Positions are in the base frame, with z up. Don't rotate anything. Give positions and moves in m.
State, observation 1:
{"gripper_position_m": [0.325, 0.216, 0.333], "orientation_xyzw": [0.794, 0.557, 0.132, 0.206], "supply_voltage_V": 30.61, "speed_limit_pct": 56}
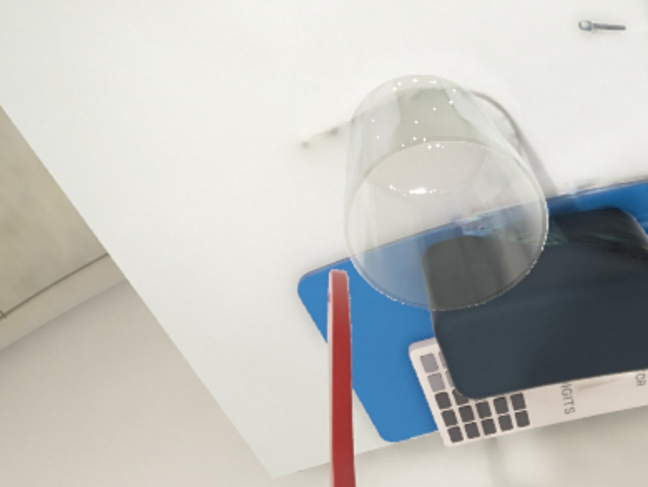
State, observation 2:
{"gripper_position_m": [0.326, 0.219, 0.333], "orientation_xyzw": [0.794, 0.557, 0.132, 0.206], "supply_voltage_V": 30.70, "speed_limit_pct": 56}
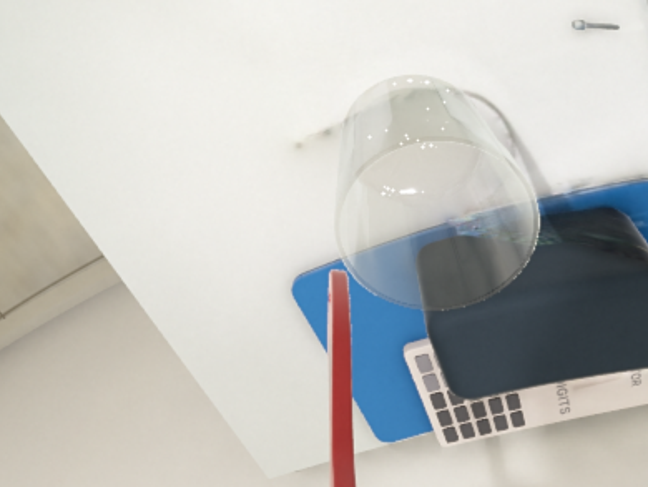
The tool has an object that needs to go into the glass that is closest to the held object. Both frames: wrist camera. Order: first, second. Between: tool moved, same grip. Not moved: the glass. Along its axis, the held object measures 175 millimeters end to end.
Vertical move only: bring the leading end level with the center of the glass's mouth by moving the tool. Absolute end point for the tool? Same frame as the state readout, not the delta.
[0.326, 0.219, 0.268]

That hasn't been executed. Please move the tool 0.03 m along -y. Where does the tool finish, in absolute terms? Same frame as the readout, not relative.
[0.326, 0.189, 0.333]
